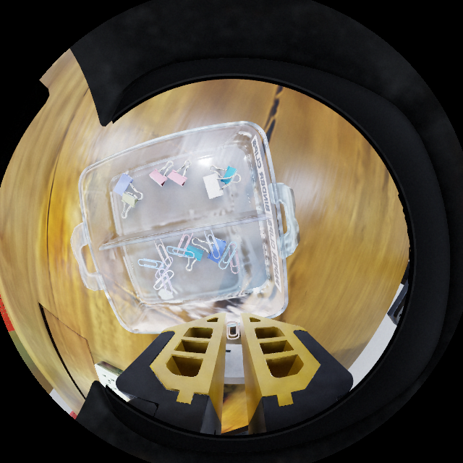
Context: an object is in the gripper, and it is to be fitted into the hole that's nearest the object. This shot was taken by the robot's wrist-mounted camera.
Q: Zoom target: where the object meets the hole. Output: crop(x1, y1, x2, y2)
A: crop(180, 280, 280, 380)
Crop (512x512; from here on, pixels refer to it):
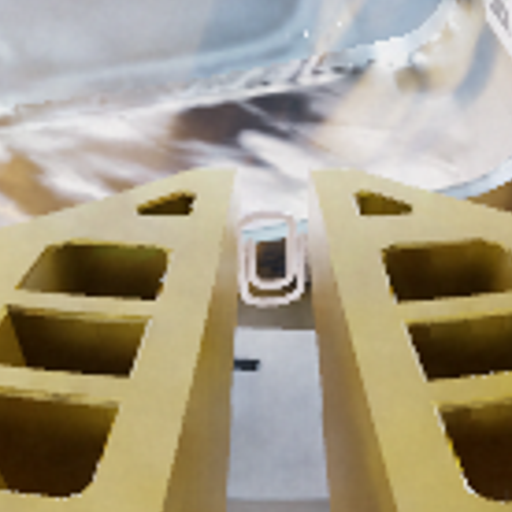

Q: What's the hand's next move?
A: Swing the object's back end 6 degrees to the right and 5 degrees further from the camera, pivoting on its leading end. Twist it 6 degrees clockwise, as seen from its back end. Move the object 3.2 mm to the left and 1.9 mm further from the camera. Then guide it straight in.

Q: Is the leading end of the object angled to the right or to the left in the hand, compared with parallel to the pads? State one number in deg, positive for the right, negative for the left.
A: 0

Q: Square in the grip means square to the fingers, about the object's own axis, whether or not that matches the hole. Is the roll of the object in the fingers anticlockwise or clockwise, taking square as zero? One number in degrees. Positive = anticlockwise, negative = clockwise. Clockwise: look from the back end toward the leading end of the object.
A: 6
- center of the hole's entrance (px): (233, 364)
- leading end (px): (273, 303)
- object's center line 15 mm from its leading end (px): (271, 261)
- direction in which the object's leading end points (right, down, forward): [0.02, 0.83, 0.55]
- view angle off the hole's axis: 20 degrees
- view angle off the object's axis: 20 degrees
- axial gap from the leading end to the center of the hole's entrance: 32.7 mm
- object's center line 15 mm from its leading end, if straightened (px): (287, 254)
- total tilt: 8 degrees
